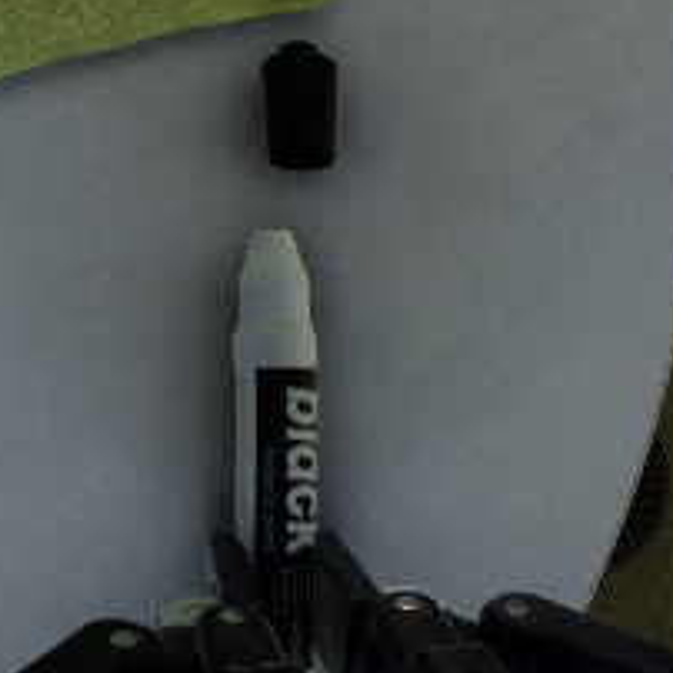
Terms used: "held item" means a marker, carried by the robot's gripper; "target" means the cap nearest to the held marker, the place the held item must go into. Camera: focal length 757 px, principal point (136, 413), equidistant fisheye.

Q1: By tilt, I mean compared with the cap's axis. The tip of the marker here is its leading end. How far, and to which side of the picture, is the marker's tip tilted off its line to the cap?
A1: 2° to the left
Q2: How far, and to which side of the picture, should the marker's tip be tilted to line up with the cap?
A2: 2° to the right
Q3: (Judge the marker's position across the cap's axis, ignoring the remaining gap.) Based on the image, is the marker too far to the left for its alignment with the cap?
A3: Yes
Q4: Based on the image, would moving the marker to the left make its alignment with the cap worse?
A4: Yes
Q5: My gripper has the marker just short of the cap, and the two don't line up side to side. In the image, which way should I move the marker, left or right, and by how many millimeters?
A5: Right, 6.5 mm
